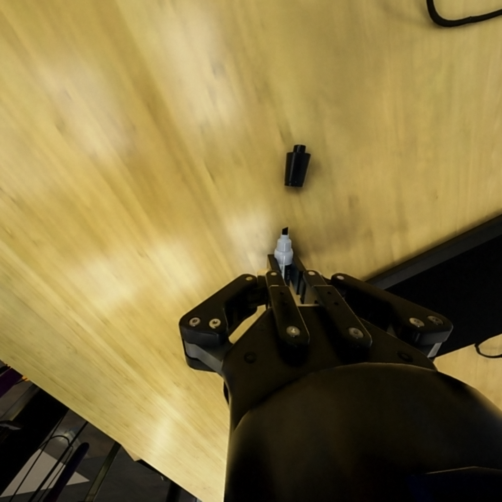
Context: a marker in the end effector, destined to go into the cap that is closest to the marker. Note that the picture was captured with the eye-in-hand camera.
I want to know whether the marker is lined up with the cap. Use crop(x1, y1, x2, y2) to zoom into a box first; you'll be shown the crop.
crop(230, 180, 330, 280)
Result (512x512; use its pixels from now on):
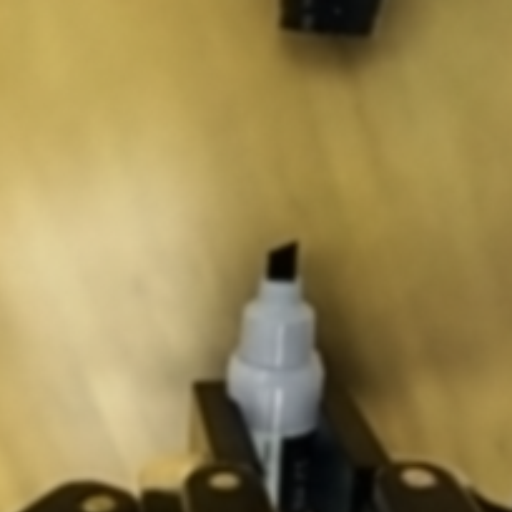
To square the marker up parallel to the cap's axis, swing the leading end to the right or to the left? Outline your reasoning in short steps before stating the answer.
Leading end at [289, 240]
30 mm back along its center line: [278, 402]
If it were straight, that would be at [263, 401]
The difference has a component of 14.7 px to the right
At about 5.63 px/mm, that's 14.7 / 5.63 = 2.6 mm
Its back end leans asin(2.6 / 30) = 5° that way, so its leading end points to the left
Answer: right
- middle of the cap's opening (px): [325, 33]
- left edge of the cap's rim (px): [283, 29]
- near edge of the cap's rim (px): [324, 34]
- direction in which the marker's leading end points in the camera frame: [-0.01, -0.92, -0.39]
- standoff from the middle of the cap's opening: 32.6 mm
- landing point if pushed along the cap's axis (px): [322, 33]
